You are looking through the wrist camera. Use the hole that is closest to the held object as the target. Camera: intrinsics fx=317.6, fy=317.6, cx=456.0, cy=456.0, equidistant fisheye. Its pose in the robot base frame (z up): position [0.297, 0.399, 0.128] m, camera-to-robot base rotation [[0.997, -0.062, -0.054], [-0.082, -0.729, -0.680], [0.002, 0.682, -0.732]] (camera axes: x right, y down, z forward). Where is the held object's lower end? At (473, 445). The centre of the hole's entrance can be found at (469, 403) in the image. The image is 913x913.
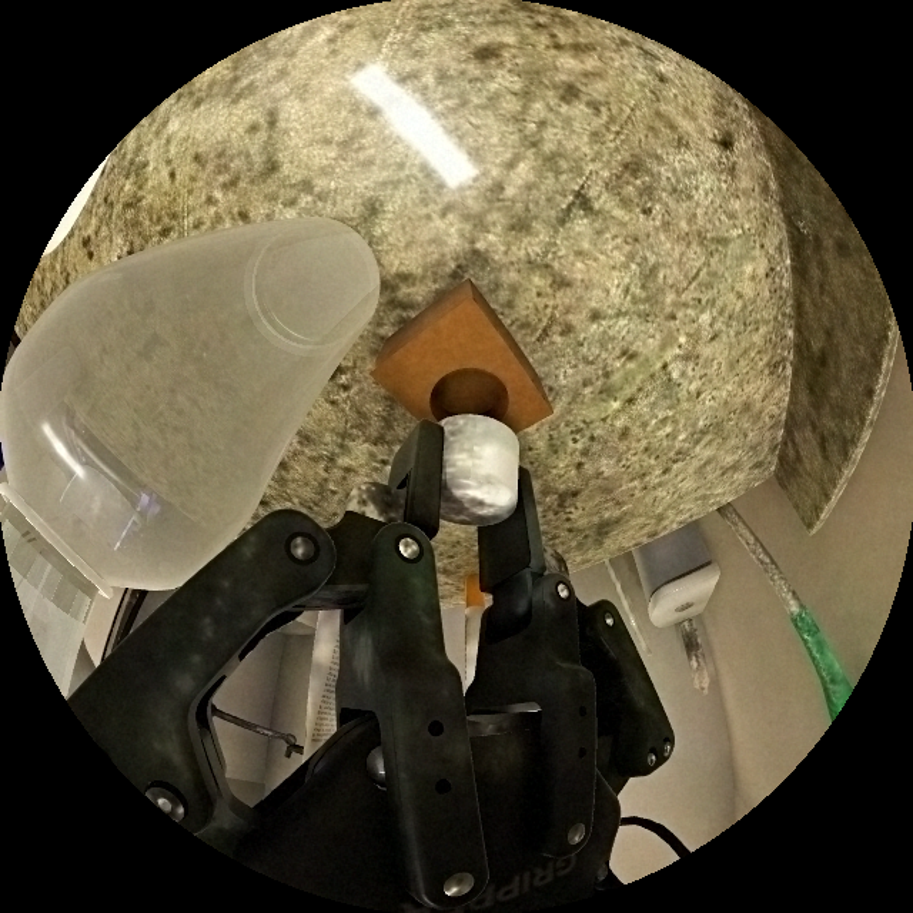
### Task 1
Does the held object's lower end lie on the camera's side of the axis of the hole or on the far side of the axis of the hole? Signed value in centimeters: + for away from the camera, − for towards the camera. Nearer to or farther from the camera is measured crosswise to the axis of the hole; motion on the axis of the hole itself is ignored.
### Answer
-0.38

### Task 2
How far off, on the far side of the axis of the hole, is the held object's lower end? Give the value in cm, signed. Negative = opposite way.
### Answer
-0.38

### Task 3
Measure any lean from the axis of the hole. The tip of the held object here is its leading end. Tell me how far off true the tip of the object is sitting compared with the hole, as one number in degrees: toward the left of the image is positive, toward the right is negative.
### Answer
-9°

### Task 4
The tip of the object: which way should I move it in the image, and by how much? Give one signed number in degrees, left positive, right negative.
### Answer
9°

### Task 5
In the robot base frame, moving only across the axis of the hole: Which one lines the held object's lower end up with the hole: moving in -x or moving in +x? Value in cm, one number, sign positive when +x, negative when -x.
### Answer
-0.04

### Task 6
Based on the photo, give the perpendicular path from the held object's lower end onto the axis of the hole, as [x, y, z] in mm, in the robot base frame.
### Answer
[-0.4, -3.8, 0.0]

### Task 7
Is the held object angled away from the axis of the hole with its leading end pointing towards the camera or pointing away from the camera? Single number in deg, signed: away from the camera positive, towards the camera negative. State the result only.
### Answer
-12

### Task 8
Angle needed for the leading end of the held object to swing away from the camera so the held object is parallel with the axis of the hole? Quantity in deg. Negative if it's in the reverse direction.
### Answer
12
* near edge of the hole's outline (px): (467, 367)
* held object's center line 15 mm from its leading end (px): (467, 486)
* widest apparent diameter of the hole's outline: 79 px
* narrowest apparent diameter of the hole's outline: 66 px
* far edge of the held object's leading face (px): (476, 470)
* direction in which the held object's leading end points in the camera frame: [0.13, -0.81, 0.57]
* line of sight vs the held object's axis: 53°
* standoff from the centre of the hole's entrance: 2.99 cm
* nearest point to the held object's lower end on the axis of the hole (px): (472, 454)
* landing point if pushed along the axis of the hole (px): (469, 394)
